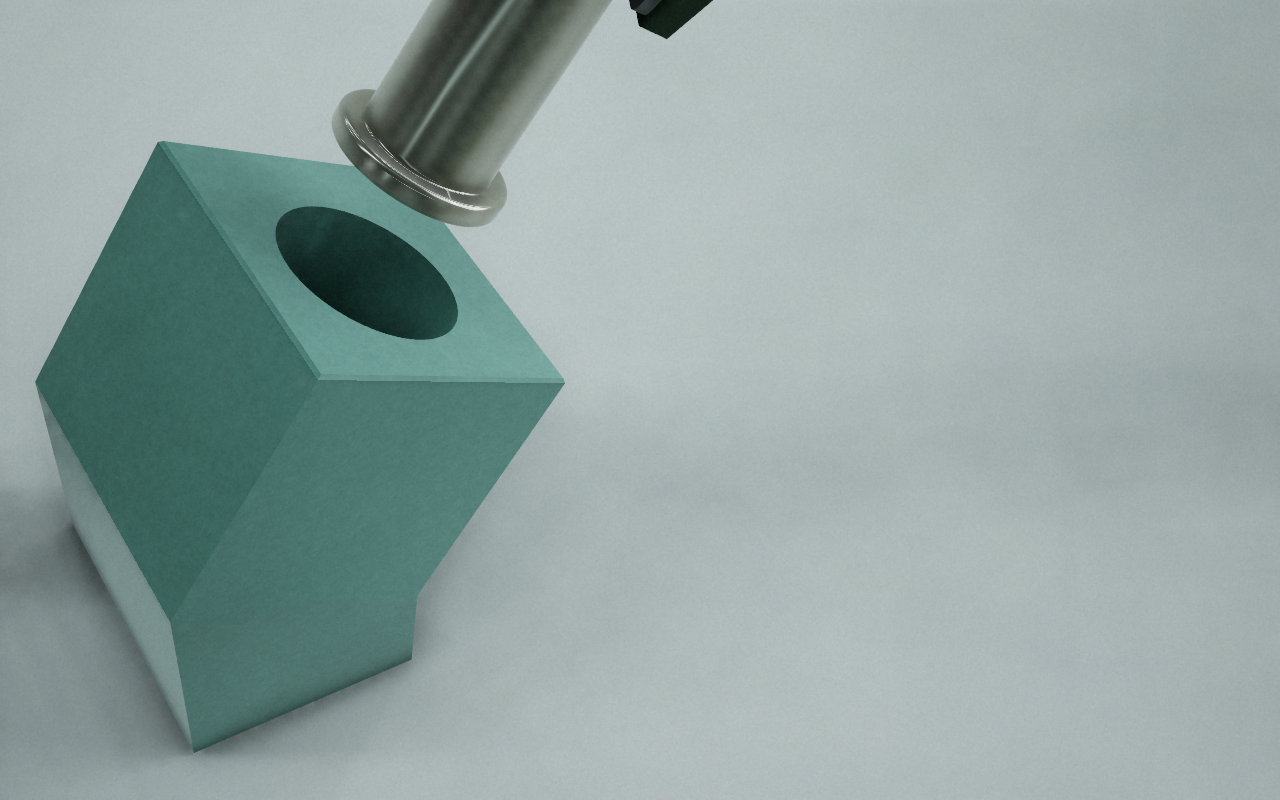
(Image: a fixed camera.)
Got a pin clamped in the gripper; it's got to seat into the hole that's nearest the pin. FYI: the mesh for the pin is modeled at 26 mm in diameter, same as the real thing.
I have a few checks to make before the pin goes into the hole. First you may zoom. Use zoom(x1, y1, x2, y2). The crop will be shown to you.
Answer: zoom(180, 0, 720, 540)
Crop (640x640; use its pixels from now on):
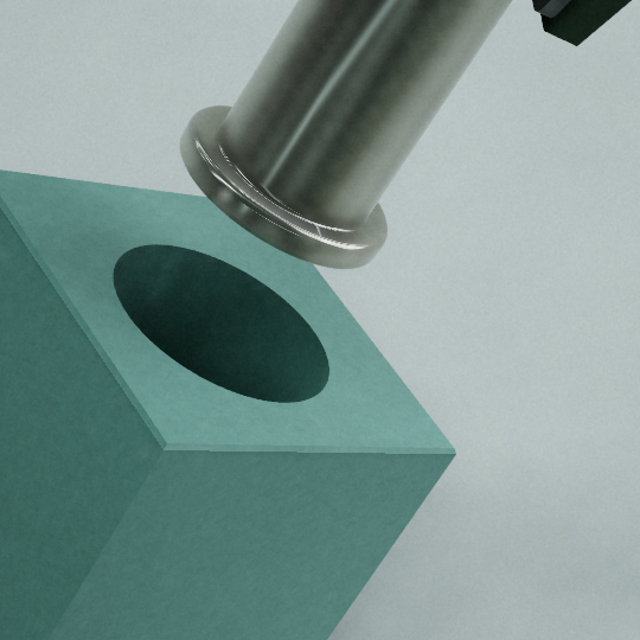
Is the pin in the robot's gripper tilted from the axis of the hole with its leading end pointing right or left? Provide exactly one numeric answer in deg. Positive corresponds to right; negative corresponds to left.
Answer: -2
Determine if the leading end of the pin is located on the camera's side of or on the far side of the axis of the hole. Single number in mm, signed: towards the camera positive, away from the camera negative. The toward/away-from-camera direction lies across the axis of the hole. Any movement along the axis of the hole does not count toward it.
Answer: -1.7
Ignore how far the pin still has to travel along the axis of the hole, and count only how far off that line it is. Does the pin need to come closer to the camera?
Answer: Yes.
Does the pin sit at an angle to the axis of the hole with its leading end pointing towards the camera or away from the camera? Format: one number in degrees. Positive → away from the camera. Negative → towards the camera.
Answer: -1
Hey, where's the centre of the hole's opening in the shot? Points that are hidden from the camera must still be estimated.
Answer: (223, 321)
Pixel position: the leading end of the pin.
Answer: (278, 198)
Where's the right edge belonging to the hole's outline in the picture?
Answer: (326, 383)
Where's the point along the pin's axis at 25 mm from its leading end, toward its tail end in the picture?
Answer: (390, 22)
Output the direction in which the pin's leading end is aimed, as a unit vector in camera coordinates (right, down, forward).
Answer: [-0.55, 0.72, 0.43]
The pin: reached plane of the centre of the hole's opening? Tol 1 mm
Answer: No
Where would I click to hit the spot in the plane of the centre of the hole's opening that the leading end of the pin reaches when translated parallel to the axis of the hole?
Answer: (212, 307)
